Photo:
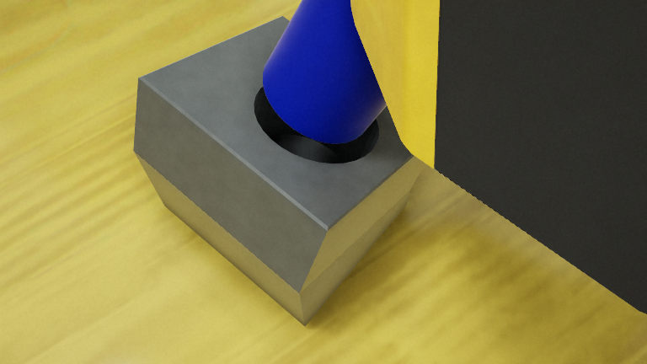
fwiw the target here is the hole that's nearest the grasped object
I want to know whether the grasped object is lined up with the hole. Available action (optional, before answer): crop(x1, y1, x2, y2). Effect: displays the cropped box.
crop(210, 0, 470, 260)
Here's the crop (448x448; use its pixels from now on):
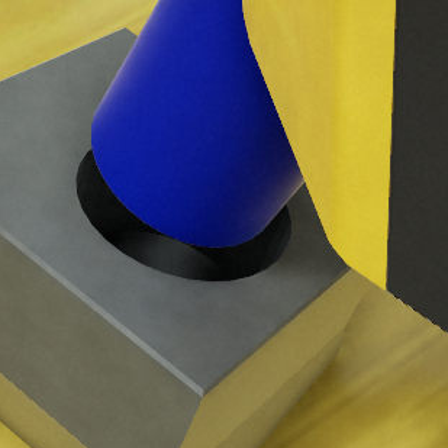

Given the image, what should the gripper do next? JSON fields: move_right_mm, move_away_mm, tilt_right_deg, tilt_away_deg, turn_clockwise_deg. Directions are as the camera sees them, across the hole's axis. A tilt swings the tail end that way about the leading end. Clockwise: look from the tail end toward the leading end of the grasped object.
{"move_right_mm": 1.9, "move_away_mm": -0.9, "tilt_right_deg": -12, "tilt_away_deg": 5, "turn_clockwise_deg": 0}
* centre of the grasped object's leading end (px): (183, 165)
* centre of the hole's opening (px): (185, 200)
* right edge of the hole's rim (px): (290, 237)
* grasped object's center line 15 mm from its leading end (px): (235, 93)
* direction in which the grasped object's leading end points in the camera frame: [-0.45, 0.51, 0.73]
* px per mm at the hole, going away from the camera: 4.4
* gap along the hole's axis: 4.9 mm
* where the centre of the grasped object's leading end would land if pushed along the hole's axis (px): (174, 192)
